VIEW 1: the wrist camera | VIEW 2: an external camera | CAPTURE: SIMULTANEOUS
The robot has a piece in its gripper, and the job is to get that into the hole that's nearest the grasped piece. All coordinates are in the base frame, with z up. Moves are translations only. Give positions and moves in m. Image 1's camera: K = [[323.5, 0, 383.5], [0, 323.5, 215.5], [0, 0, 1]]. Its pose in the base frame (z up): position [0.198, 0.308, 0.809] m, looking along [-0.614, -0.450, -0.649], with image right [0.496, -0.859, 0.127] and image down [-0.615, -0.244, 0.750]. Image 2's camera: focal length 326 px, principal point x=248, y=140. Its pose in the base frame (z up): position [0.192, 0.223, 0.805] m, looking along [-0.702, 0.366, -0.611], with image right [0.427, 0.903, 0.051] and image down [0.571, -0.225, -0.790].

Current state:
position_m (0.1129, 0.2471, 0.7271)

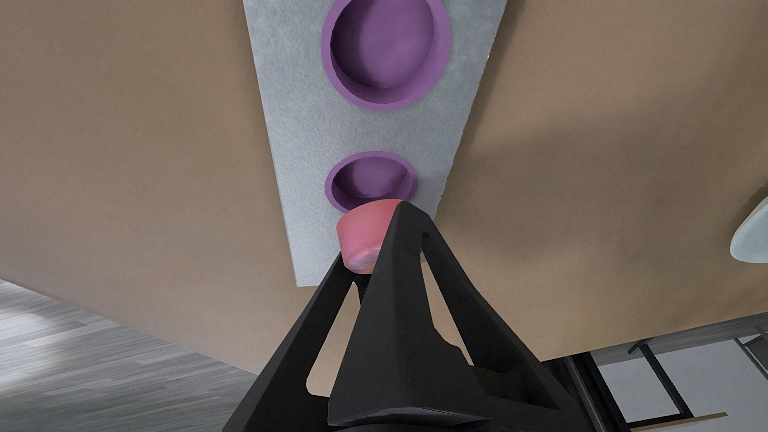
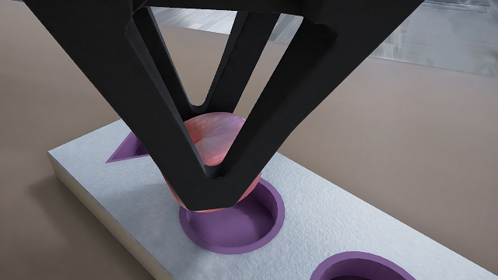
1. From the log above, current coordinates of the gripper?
(0.1129, 0.2471, 0.7271)
